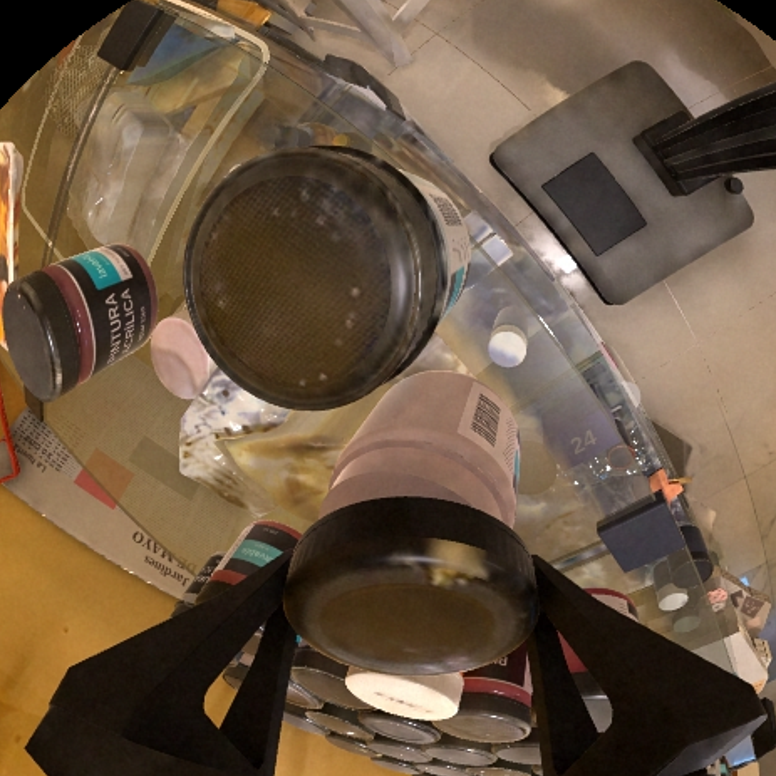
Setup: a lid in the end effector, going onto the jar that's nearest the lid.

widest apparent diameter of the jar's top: 186 px
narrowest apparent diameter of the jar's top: 121 px
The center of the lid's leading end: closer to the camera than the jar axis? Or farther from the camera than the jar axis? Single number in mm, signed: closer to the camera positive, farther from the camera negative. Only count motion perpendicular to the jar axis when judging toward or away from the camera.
7
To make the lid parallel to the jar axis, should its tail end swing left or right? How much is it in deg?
13 degrees left
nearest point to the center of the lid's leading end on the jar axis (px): x=388, y=592
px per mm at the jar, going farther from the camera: 2.0
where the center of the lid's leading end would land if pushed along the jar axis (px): x=426, y=541
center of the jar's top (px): x=404, y=548
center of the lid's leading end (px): x=411, y=586
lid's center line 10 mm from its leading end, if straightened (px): x=402, y=615
